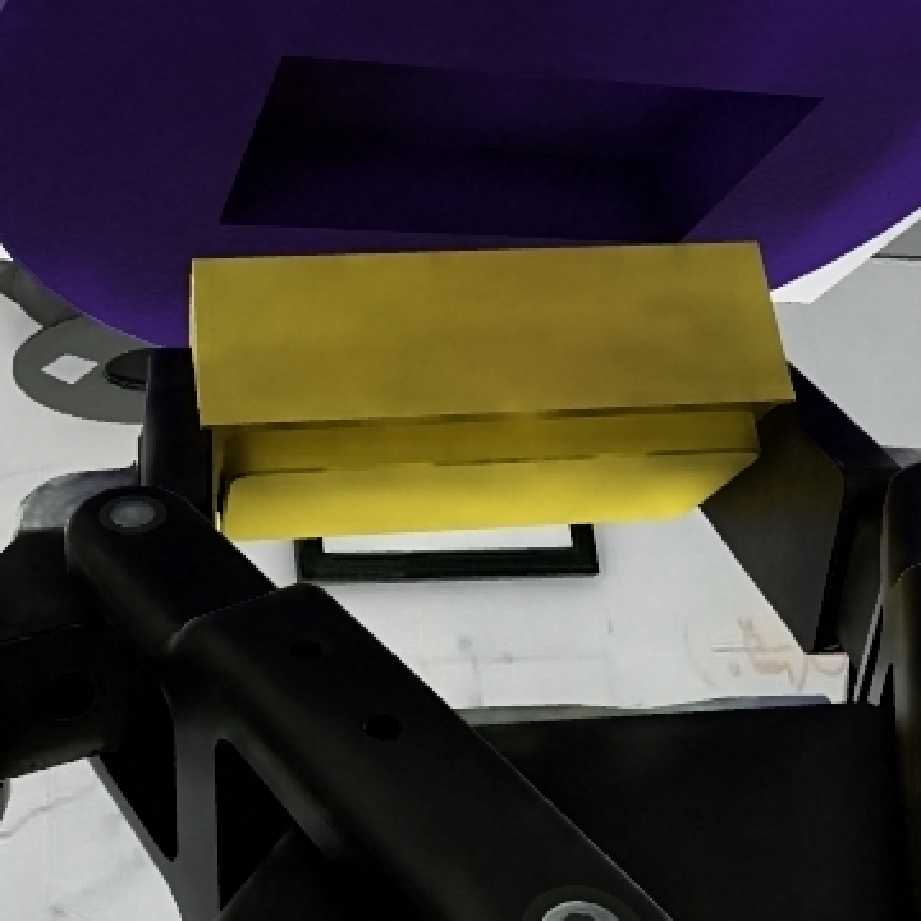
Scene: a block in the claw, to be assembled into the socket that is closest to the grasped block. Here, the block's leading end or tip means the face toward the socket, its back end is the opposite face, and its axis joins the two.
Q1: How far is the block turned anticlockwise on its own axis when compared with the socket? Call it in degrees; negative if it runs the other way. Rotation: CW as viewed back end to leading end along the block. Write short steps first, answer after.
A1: Across its leading end, its midline runs from (190, 320) to (705, 302)
Matched to the socket, that would run from (194, 301) to (686, 320)
So it's rolled about 10° anticlockwise
Answer: 10
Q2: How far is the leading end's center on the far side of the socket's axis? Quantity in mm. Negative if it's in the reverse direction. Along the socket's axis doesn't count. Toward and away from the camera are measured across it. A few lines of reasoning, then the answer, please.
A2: Leading end at (452, 311), socket at (508, 163)
Gap along the axis ≈ 17.7 mm
Pushed straight in, it lands at (432, 187)
Its miss has a component of 8.5 px further from the camera
Scale that way ≈ 4.14 px/mm
Offset = 8.5 / 4.14 = 2.1 mm
Answer: 2.1
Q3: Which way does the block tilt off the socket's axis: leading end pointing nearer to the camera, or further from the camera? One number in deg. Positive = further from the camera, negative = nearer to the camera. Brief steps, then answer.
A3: If it were straight, the block would be seen about 65° from end-on
It's seen about 66° from end-on
Its back end leans 66 - 65 = 1° further from the camera, so its leading end points nearer to the camera
Answer: -1
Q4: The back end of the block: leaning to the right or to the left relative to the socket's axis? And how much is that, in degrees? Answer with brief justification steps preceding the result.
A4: Leading end at (452, 311)
20 mm back along its center line: (474, 467)
If it were straight, that would be at (477, 466)
The difference has a component of 4.1 px to the left
At about 8.74 px/mm, that's 4.1 / 8.74 = 0.5 mm
Its back end leans asin(0.5 / 20) = 1° that way, so its leading end points to the right
Answer: Left, 1°
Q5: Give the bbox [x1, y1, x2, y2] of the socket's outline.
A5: [217, 55, 824, 244]
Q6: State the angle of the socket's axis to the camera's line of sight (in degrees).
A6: 59°
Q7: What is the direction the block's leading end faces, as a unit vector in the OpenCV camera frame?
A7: [-0.07, -0.92, 0.38]
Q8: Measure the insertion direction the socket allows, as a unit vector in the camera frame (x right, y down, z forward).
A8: [-0.09, -0.91, 0.40]
